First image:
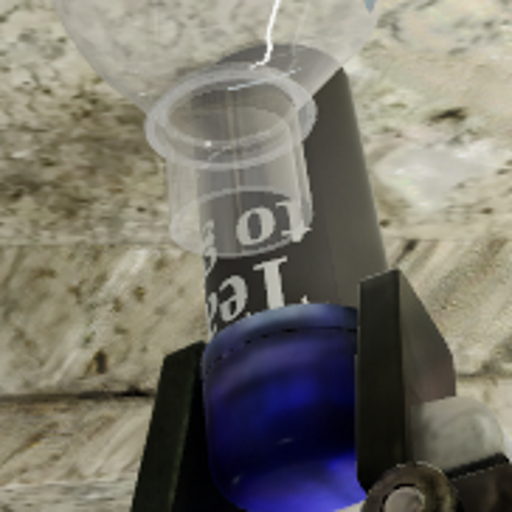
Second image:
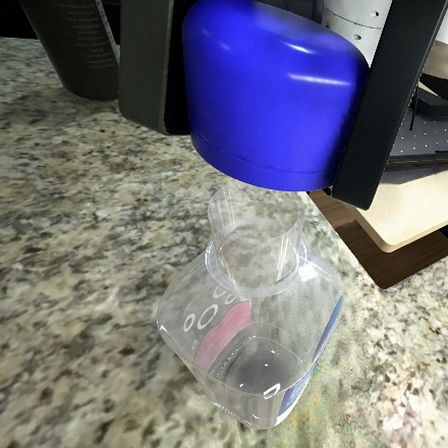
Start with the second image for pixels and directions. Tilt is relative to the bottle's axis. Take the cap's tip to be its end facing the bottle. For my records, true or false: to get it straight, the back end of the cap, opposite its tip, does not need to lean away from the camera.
True
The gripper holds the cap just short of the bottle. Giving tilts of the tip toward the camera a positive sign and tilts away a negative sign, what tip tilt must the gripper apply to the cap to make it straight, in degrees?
-5°
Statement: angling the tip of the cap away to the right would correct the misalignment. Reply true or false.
true
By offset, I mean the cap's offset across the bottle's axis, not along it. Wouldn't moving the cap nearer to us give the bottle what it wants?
No
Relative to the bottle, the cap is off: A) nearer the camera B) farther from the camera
A
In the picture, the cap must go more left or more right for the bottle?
More left
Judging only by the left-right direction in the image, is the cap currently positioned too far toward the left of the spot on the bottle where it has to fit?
No
